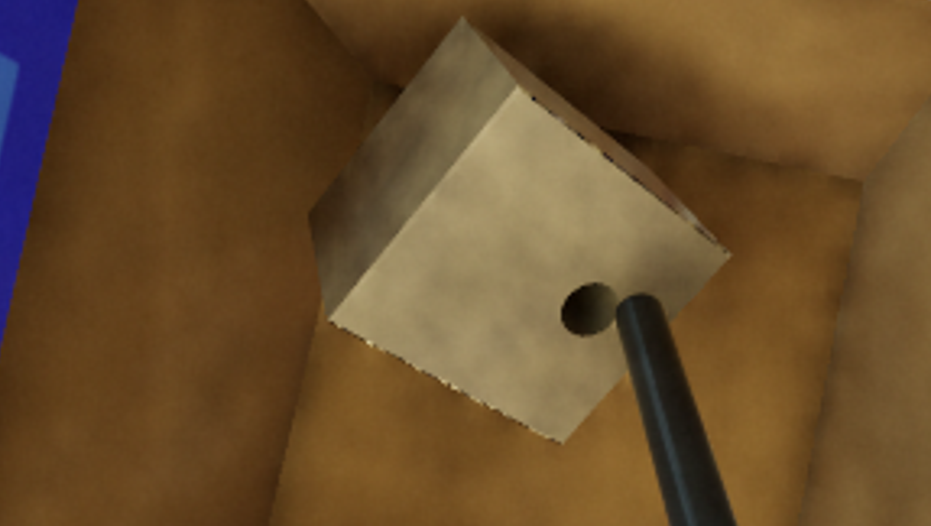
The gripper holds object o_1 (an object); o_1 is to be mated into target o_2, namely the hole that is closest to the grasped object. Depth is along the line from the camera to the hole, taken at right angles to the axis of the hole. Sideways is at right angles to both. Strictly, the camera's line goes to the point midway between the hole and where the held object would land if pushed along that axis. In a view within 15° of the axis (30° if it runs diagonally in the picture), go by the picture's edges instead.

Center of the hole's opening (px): (590, 310)
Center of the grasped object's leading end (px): (637, 307)
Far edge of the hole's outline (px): (604, 330)
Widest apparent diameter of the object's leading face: 46 px
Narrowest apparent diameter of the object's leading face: 37 px
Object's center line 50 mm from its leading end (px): (692, 491)
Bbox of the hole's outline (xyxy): [561, 282, 619, 336]
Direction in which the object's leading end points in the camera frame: [-0.16, -0.57, 0.81]
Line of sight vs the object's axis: 37 degrees
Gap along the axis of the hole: 7.8 mm
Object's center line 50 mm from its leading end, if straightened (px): (750, 465)
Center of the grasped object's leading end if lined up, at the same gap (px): (602, 329)
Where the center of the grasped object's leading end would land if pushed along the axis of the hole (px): (623, 288)
